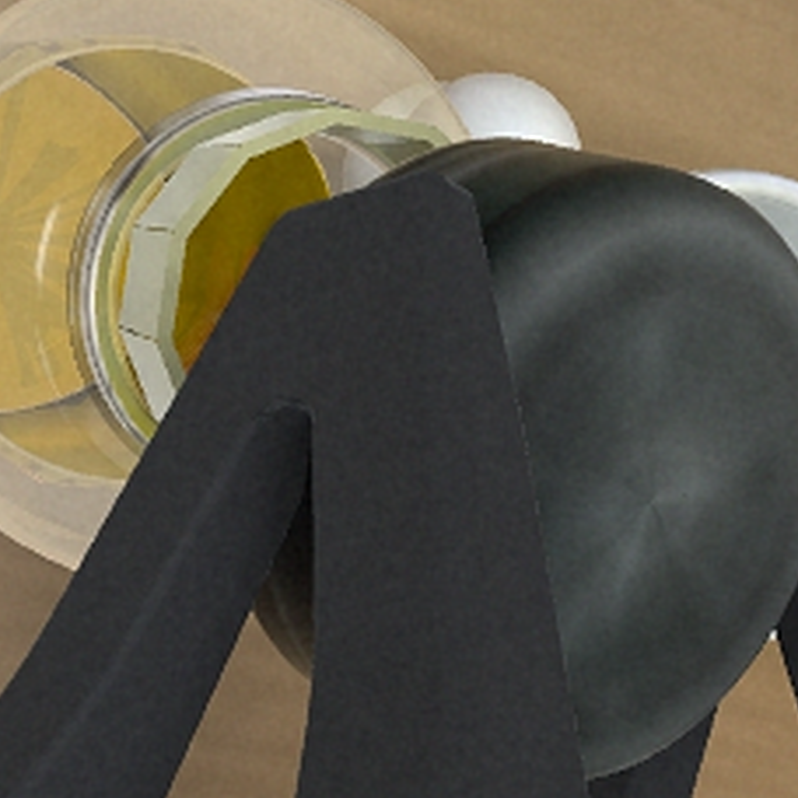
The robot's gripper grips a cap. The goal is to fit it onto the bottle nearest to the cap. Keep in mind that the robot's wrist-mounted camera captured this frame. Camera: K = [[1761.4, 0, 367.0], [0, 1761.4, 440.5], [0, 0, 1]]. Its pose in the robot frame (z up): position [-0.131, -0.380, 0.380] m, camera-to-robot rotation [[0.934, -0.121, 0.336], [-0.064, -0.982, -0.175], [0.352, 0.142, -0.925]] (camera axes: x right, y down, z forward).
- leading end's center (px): (467, 432)
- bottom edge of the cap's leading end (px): (381, 709)
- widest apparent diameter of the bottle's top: 404 px
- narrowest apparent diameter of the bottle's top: 376 px
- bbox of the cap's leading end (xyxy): [220, 136, 673, 707]
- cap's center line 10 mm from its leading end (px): (564, 468)
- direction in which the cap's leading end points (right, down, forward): [-0.60, -0.24, 0.76]
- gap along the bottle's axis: 31.6 mm
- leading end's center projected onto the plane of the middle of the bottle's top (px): (321, 382)
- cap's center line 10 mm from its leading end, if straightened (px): (528, 452)
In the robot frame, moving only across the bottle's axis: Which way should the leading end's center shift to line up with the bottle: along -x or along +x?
+x
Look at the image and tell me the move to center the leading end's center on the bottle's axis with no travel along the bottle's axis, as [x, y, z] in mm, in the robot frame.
[3.4, 5.7, 0.0]
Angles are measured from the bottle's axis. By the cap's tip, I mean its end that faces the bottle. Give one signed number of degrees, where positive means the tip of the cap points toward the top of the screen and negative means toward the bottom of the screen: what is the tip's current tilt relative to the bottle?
2
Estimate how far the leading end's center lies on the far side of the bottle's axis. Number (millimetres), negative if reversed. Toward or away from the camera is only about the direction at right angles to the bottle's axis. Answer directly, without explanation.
-1.2
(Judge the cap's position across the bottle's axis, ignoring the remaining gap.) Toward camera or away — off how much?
1.2 mm toward the camera.
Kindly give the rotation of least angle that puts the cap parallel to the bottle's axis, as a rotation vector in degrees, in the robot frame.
[-8, -16, 0]
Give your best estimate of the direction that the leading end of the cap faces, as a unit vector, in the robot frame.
[-0.28, 0.15, -0.95]
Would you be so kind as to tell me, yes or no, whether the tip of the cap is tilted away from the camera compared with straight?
No
